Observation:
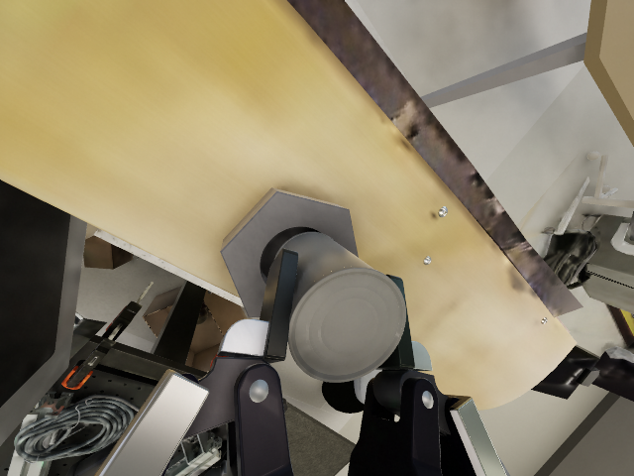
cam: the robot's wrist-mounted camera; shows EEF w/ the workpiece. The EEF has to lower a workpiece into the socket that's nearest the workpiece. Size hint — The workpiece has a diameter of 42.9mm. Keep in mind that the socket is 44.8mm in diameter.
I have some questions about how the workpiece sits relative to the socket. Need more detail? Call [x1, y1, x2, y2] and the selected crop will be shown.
[230, 200, 400, 370]
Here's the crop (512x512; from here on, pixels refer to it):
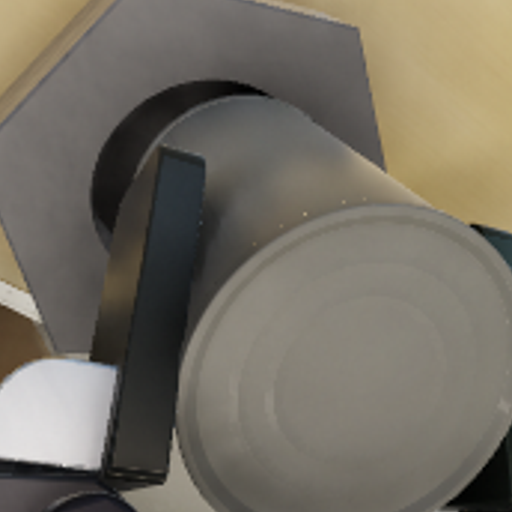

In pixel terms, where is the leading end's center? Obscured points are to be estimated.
(240, 203)

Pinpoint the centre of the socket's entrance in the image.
(207, 191)

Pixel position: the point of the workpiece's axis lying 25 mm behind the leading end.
(275, 254)

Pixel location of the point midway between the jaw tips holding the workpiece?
(309, 202)

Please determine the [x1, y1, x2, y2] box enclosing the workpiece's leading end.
[128, 94, 343, 304]

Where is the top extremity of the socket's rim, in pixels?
(204, 79)

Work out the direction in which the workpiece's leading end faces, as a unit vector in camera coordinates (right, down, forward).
[-0.25, -0.21, 0.94]

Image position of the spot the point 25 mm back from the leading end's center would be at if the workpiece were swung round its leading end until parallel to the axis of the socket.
(281, 264)

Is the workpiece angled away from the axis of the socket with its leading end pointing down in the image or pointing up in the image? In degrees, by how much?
down, 4 deg

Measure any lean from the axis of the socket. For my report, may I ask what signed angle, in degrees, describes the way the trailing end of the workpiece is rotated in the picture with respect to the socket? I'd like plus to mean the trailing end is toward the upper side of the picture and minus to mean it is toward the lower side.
+4°

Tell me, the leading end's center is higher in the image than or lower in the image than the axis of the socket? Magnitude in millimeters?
lower, 1.8 mm

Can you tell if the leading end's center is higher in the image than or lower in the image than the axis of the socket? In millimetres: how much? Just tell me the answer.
lower, 1.8 mm

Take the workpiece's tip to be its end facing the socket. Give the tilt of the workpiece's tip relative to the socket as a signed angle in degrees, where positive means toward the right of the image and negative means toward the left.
+2°

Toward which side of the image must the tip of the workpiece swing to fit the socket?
Left

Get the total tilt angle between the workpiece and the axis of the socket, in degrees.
5 deg
